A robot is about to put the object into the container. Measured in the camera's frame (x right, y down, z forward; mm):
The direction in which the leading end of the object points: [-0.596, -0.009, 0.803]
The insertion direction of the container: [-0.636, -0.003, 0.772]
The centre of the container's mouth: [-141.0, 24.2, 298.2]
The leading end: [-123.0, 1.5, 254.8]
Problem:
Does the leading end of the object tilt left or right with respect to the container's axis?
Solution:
right
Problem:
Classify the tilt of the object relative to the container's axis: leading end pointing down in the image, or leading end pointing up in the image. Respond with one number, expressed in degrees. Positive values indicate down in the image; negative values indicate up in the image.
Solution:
0
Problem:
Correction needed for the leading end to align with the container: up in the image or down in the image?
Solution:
down
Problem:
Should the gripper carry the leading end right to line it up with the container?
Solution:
yes
